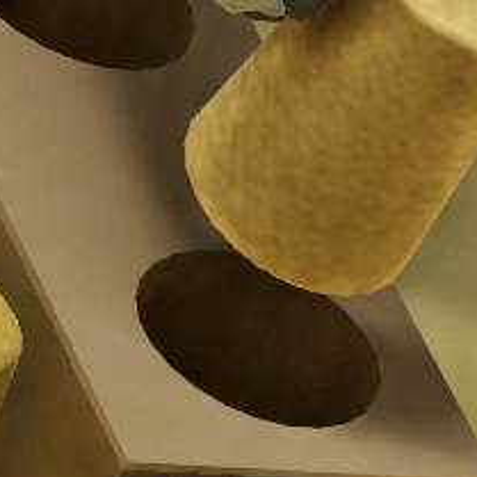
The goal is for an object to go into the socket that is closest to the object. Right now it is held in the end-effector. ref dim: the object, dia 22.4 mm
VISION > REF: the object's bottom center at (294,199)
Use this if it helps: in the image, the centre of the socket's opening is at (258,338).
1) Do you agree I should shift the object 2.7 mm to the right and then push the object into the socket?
Not yet. Swing the object's top 9 degrees to the left and 6 degrees away from the viewer, pivoting on its bottom. Then make that move, and push it straight in.
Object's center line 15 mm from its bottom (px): (378,89)
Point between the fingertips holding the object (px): (407,92)
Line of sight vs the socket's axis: 56 degrees
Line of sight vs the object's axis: 52 degrees
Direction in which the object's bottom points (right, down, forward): [-0.49, 0.59, 0.64]
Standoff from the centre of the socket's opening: 14.8 mm
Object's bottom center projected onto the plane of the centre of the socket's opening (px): (230,325)
